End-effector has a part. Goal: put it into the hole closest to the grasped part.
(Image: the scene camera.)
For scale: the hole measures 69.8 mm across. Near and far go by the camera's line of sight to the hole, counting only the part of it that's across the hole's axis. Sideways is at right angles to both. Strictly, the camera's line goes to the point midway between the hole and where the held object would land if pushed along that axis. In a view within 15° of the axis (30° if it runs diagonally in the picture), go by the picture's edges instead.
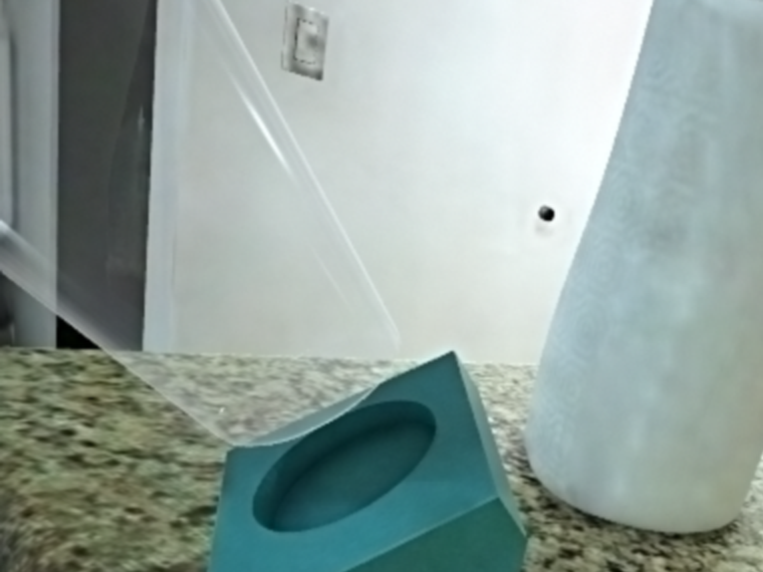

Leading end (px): (316,387)
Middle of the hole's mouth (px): (345,461)
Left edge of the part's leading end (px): (231,439)
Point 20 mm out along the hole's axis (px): (311,420)
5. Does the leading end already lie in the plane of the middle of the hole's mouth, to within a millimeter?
No
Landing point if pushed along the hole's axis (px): (362,444)
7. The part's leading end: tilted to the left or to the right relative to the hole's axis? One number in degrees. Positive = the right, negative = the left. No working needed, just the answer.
1.2
